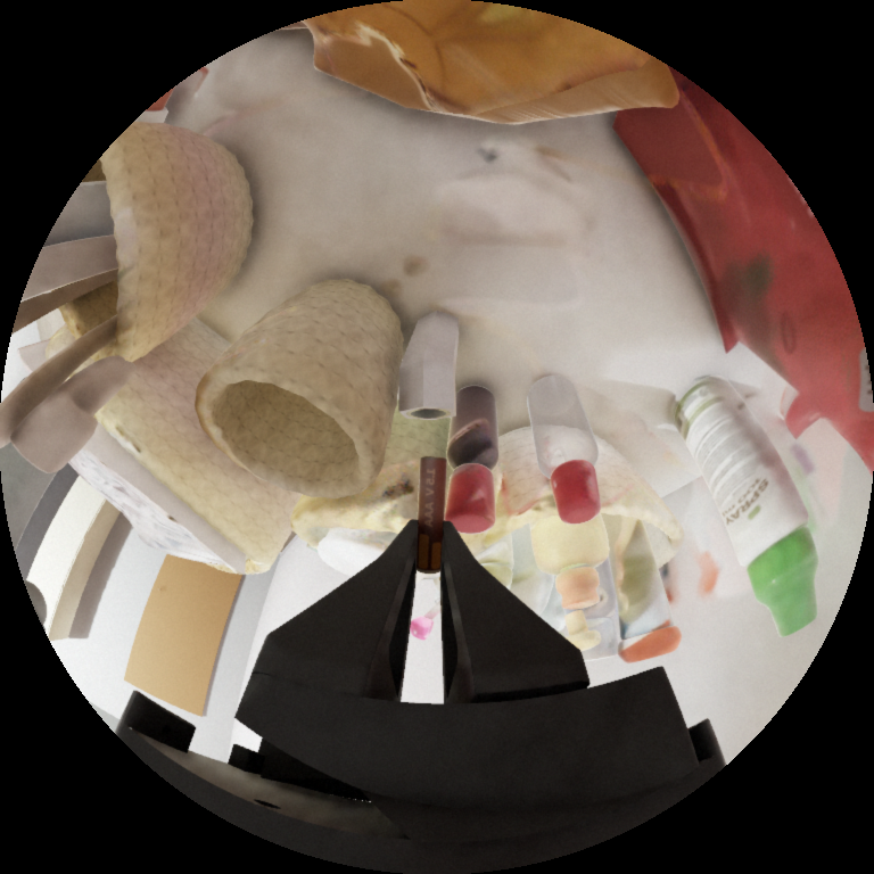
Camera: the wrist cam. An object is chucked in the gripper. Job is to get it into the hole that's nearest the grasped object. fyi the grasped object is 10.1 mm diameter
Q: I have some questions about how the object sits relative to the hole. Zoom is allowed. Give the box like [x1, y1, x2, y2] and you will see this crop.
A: [330, 360, 560, 590]
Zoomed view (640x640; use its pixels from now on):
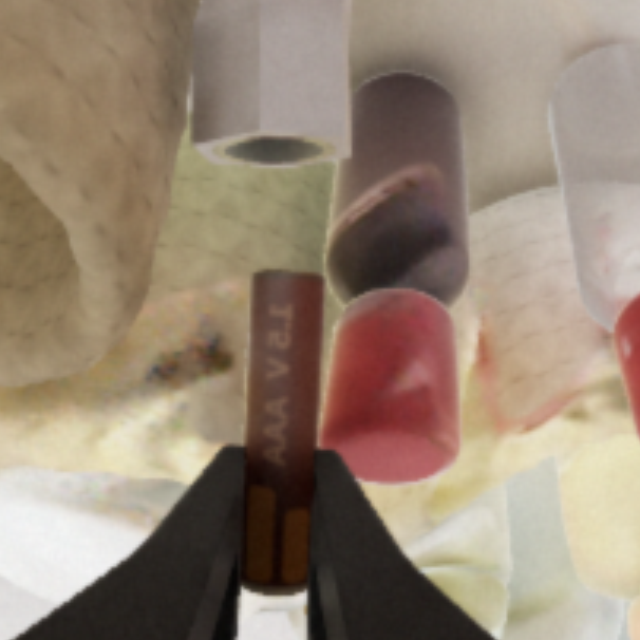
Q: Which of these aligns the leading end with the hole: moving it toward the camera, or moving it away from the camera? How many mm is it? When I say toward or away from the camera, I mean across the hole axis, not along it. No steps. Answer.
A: away, 7 mm
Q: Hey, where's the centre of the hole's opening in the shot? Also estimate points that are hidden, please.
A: (274, 151)
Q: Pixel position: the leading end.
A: (288, 273)
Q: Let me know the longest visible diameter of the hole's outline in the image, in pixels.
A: 101 px
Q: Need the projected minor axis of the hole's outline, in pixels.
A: 23 px
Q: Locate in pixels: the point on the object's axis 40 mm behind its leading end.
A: (275, 562)
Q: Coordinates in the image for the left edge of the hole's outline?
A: (223, 151)
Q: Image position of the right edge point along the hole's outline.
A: (324, 150)
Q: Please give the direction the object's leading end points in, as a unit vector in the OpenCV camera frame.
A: [0.04, -0.99, 0.13]
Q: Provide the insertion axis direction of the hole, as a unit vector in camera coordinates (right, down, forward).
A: [-0.01, -0.99, 0.15]
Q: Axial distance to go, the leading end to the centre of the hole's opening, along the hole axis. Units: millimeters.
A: 18 mm
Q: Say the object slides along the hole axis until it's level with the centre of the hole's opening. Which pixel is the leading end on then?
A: (286, 140)
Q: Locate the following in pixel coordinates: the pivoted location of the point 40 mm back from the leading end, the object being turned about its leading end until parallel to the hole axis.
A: (292, 564)
